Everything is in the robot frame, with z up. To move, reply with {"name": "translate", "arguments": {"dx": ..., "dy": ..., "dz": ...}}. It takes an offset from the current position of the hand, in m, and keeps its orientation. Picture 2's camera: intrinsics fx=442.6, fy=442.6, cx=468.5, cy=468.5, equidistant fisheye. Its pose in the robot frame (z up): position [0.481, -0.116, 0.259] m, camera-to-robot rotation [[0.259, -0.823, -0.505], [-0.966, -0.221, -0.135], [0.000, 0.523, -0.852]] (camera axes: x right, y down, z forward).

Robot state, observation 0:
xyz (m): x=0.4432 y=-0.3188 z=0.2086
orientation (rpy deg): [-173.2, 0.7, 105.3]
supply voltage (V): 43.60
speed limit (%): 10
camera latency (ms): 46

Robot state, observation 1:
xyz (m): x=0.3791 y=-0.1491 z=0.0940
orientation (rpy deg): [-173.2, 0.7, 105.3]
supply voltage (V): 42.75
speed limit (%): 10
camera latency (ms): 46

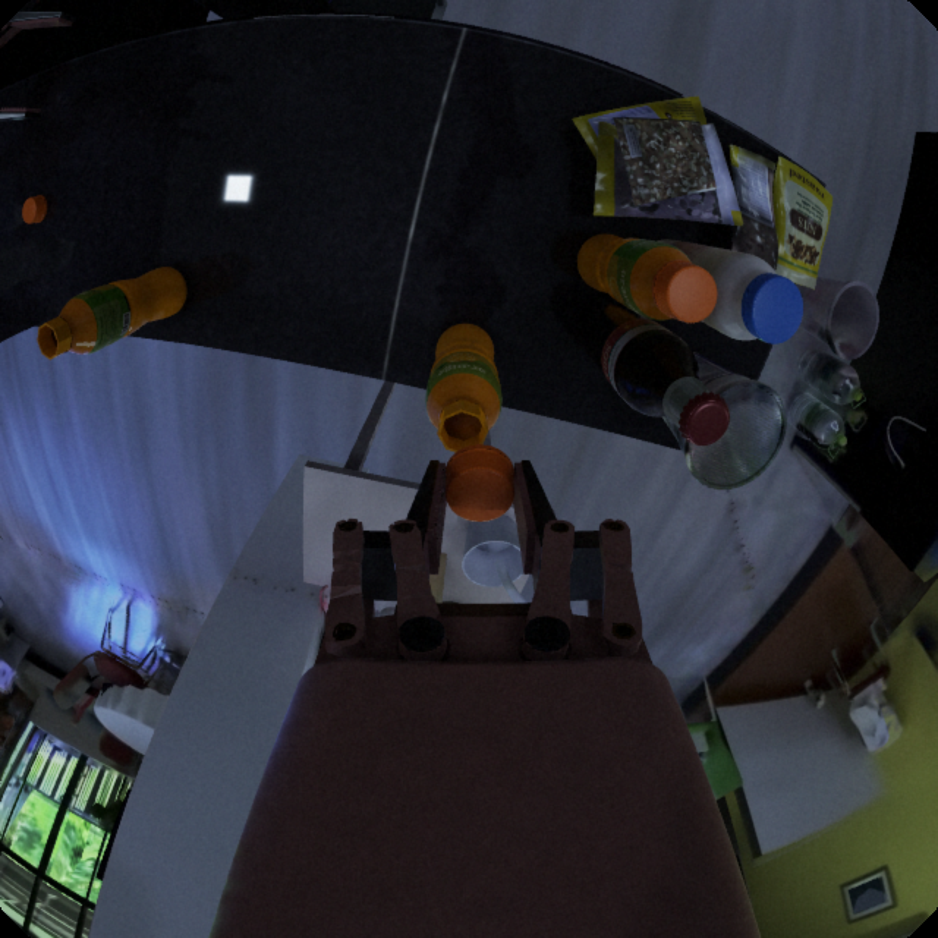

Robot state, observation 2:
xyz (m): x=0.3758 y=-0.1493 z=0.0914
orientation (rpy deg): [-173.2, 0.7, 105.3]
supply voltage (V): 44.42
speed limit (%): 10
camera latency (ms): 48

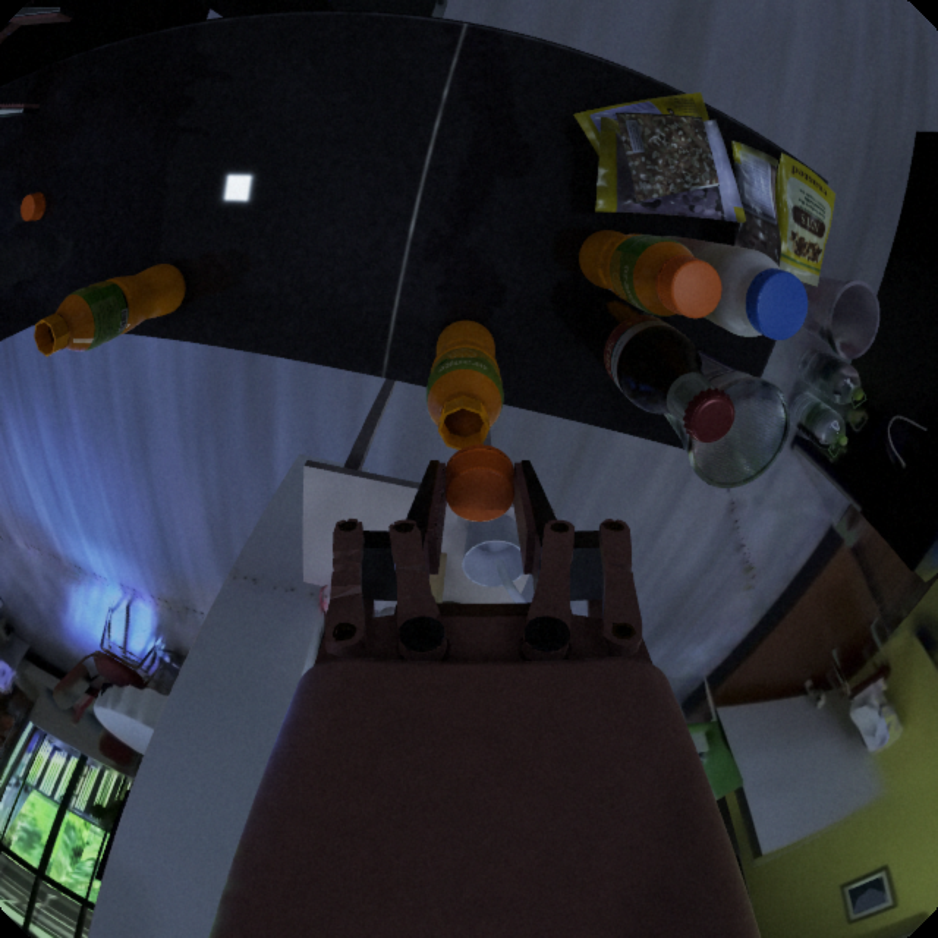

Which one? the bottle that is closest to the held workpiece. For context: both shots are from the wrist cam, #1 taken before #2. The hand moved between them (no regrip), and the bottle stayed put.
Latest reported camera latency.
48 ms
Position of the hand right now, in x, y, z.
x=0.3758 y=-0.1493 z=0.0914
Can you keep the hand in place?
{"name": "translate", "arguments": {"dx": 0.0000, "dy": 0.0000, "dz": 0.0000}}
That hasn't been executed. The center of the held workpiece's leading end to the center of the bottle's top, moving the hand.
{"name": "translate", "arguments": {"dx": 0.0048, "dy": 0.0092, "dz": -0.0321}}
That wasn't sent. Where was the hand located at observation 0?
x=0.4432 y=-0.3188 z=0.2086
